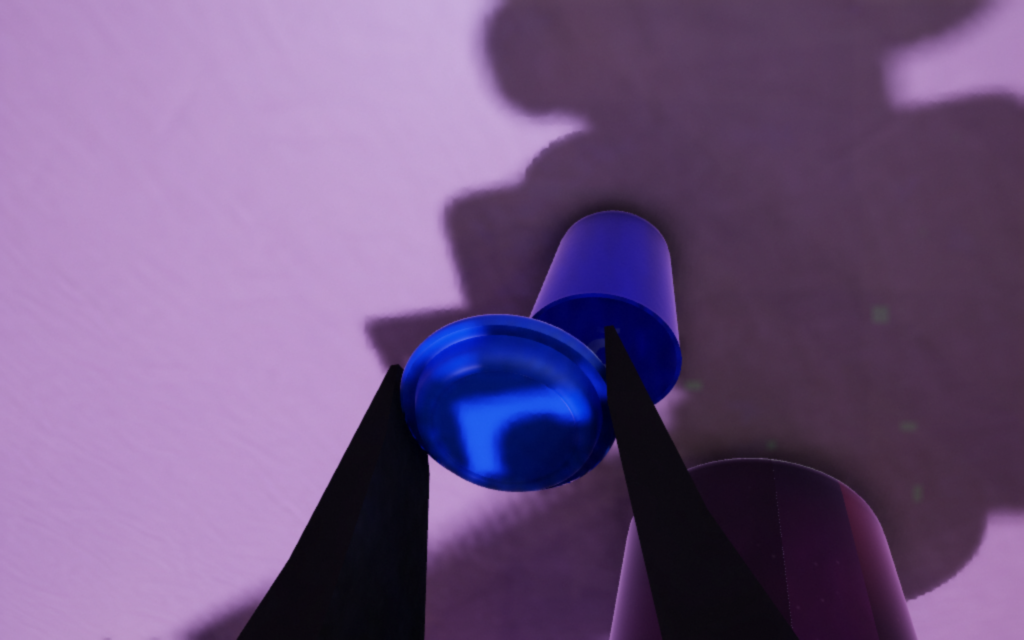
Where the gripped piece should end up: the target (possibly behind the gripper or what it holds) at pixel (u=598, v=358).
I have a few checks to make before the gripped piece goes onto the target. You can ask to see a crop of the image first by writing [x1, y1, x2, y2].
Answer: [200, 120, 720, 640]
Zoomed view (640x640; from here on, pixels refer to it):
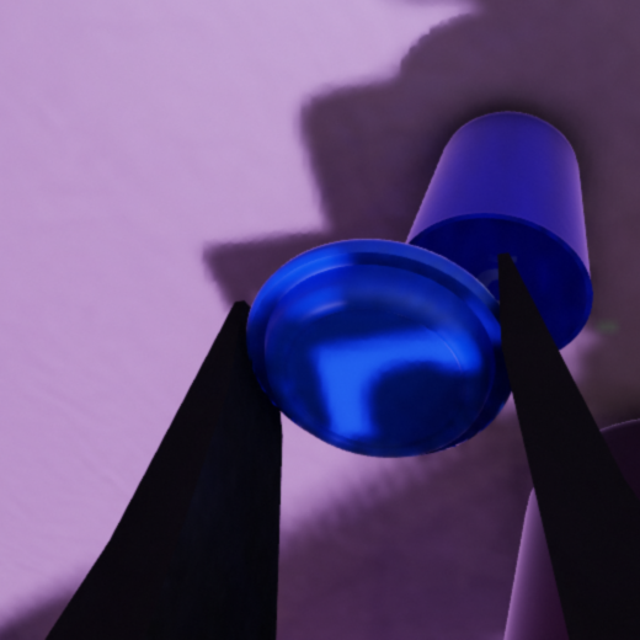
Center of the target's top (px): (491, 293)
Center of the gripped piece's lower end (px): (381, 348)
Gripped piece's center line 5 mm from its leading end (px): (375, 371)
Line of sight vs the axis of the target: 41 deg
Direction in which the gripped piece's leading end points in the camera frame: [0.15, -0.55, 0.82]
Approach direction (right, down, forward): [0.18, -0.61, 0.77]
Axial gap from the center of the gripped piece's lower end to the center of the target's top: 1.75 cm
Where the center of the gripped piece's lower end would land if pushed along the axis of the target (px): (401, 270)
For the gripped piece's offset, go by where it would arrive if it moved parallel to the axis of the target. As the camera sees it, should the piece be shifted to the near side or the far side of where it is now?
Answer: the far side
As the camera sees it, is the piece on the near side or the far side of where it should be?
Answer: the near side
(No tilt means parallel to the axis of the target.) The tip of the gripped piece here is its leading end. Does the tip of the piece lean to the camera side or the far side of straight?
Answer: It leans to the far side, by 5°.
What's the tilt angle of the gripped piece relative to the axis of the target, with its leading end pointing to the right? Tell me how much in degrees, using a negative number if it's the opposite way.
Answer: -1
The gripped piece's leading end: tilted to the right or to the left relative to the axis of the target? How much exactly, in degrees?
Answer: Left, 1 deg
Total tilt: 5 deg
